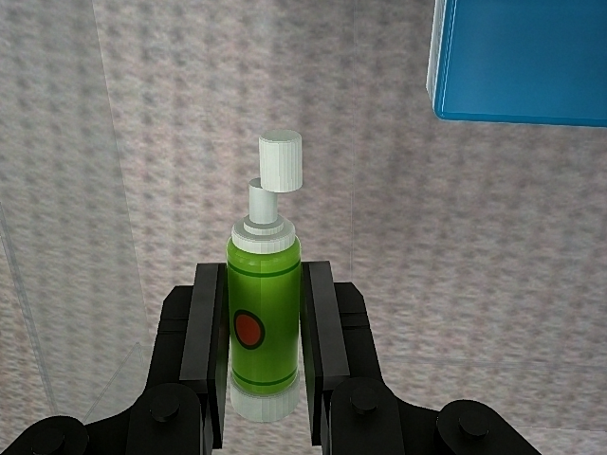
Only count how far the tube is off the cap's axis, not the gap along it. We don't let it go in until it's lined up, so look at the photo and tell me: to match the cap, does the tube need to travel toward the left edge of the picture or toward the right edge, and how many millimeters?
Toward the right edge, 4.0 mm
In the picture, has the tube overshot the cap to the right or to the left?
It has overshot to the left.
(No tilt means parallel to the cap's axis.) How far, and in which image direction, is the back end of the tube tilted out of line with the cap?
2° to the left
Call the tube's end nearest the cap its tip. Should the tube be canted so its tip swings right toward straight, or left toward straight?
Left
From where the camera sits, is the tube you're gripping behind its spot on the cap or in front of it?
Behind
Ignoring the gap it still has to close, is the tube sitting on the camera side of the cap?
No
